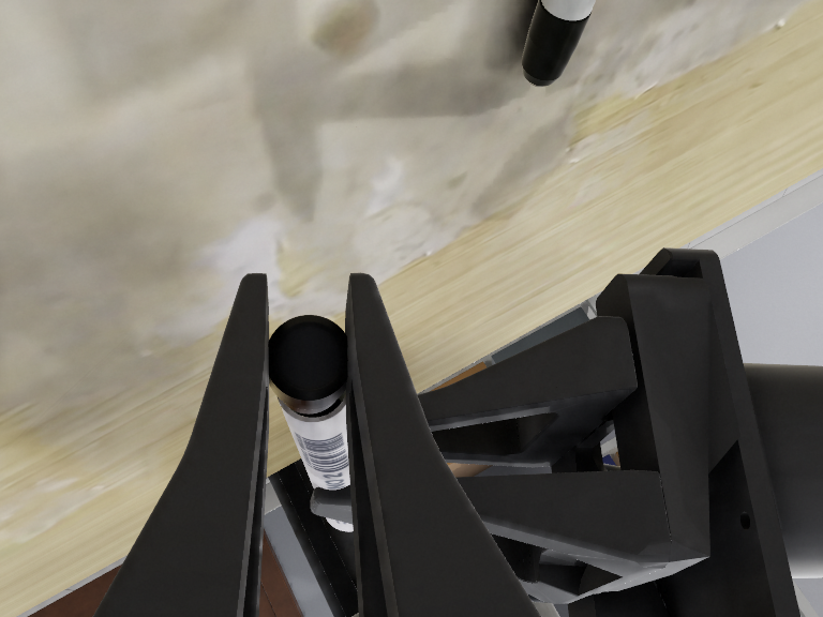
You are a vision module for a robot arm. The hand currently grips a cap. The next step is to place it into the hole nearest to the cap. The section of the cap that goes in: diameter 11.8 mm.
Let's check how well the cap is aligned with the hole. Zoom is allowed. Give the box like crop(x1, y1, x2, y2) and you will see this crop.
crop(230, 230, 470, 470)
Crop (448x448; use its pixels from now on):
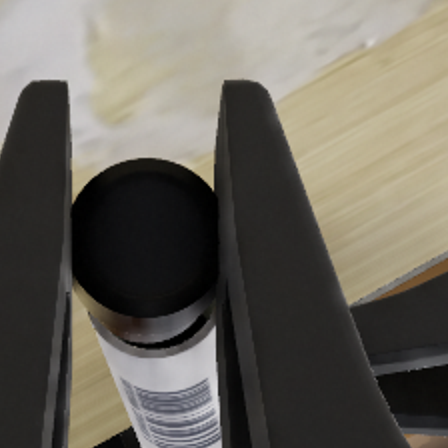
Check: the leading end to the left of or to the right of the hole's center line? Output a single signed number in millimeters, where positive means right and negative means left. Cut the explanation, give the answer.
-0.6
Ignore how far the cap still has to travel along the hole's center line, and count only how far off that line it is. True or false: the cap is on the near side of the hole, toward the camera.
True
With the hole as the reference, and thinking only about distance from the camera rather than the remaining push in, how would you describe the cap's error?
Closer to the camera than the target
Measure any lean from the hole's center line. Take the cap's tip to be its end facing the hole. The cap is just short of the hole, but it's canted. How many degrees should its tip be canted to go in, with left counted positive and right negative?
-3°
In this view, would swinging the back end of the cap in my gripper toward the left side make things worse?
No
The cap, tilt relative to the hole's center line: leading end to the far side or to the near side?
far side
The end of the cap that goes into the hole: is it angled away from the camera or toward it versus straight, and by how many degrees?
Away from the camera, 13°
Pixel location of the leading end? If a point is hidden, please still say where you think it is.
[147, 282]
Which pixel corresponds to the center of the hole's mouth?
[156, 290]
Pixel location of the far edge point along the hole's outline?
[140, 236]
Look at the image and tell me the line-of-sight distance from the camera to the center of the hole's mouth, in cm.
16.5 cm
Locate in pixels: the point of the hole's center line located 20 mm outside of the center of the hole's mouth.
[134, 211]
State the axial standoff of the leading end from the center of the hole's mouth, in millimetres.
6.5
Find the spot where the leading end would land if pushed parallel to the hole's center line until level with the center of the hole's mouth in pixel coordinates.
[154, 305]
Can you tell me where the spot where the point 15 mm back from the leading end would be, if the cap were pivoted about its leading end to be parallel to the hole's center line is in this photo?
[129, 221]
